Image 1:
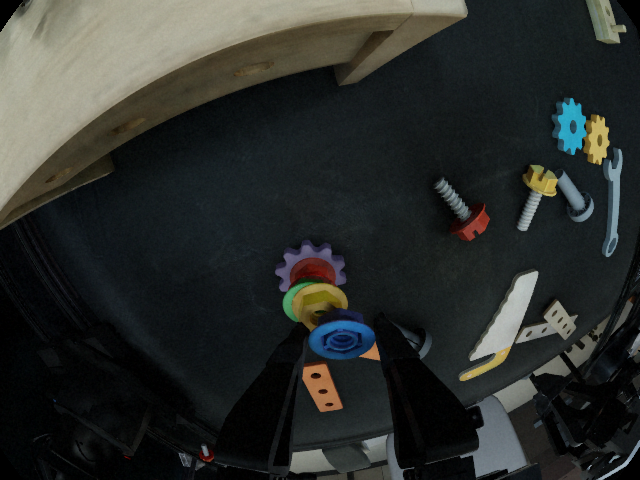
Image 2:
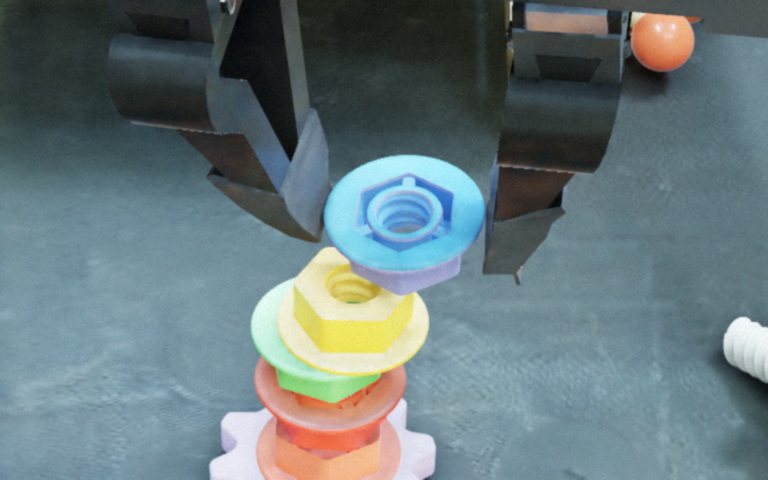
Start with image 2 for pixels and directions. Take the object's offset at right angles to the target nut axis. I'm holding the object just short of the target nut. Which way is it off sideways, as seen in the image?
Right.

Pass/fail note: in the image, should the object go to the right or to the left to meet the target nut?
To the left

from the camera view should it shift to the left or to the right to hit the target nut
to the left

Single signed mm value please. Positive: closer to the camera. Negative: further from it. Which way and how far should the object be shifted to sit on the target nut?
1.4

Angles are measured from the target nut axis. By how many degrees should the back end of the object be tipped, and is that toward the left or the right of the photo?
5°, toward the right.

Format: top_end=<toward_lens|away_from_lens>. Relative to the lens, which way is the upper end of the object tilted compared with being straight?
top_end=toward_lens

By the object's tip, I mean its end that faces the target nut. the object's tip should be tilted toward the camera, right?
yes

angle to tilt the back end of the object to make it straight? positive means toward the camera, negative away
-5°
